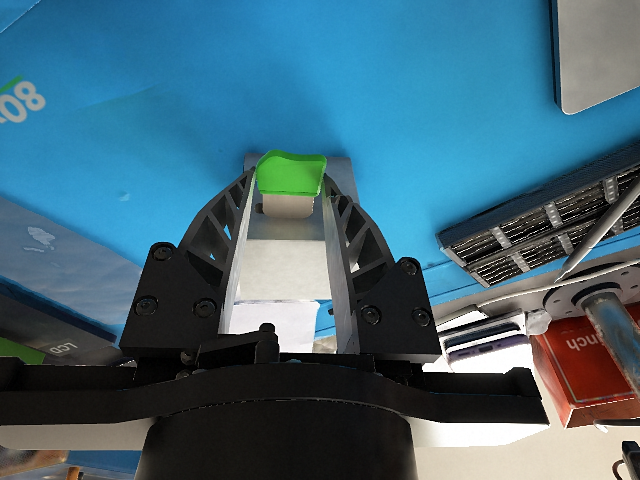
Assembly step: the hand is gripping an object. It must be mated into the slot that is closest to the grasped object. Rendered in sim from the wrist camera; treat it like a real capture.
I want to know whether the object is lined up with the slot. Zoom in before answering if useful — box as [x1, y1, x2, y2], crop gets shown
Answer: [180, 90, 370, 280]
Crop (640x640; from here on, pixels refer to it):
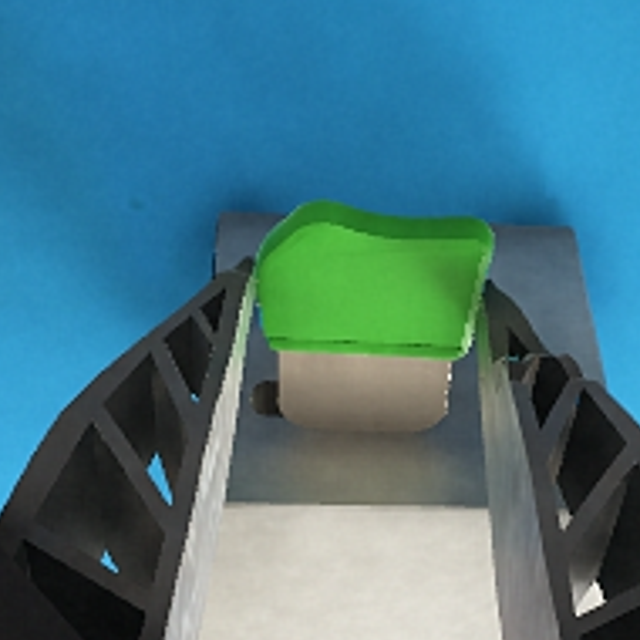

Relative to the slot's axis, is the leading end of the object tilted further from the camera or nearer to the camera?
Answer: Further

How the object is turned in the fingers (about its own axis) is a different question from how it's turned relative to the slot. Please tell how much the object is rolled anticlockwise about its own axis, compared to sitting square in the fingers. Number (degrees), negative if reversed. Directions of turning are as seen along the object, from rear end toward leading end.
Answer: 0

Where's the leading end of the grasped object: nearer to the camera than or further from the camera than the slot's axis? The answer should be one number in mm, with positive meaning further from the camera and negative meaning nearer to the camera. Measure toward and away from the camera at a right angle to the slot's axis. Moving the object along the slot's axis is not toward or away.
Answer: -7.0

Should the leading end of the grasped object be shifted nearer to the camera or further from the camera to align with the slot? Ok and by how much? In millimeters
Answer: Further, 7.0 mm
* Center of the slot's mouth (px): (350, 400)
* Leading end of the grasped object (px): (361, 430)
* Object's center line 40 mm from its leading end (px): (372, 259)
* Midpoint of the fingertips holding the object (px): (368, 282)
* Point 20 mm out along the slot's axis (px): (355, 300)
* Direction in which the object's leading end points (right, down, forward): [-0.11, 0.49, 0.87]

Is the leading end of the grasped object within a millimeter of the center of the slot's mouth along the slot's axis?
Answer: Yes
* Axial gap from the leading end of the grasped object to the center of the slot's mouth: 0.5 mm
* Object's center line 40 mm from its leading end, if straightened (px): (373, 212)
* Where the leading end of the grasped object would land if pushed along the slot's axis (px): (360, 432)
